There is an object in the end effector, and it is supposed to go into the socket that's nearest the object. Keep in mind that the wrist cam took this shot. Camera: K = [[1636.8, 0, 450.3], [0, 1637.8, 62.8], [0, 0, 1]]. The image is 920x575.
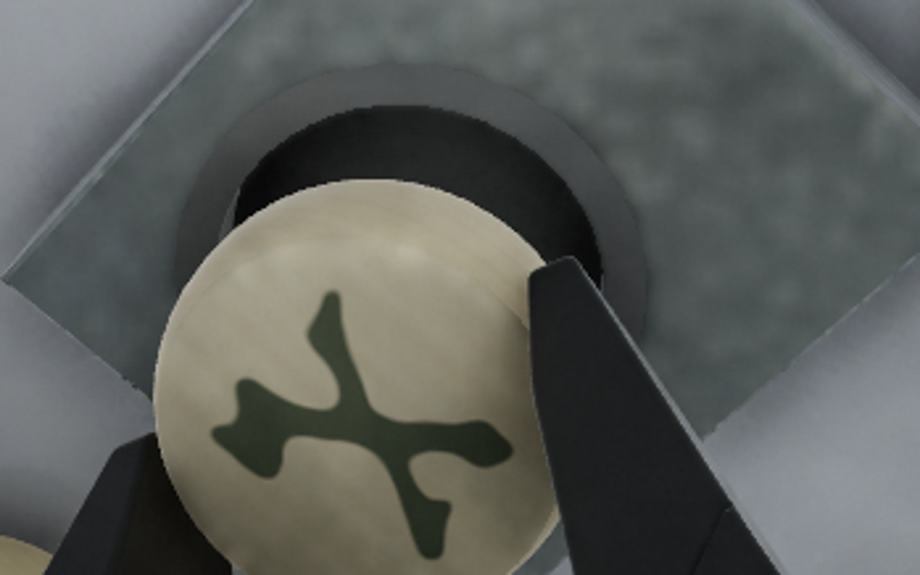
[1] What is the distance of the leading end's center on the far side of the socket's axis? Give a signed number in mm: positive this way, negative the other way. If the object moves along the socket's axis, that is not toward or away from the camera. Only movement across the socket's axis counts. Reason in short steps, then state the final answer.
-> Leading end at [388, 364], socket at [407, 287]
Gap along the axis ≈ 17.9 mm
Pushed straight in, it lands at [411, 273]
Its miss has a component of 14.9 px towards the camera
Scale that way ≈ 9.09 px/mm
Offset = 14.9 / 9.09 = 1.6 mm
Answer: -1.6
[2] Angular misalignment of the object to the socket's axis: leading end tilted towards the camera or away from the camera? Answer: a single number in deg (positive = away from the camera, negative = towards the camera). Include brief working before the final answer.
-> If it were straight, the object would be seen about 30° from end-on
It's seen about 27° from end-on
Its back end leans 30 - 27 = 3° towards the camera, so its leading end points away from the camera
Answer: 3
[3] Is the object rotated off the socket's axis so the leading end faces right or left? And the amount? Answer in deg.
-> right, 5°
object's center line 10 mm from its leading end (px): [365, 414]
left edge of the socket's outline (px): [218, 240]
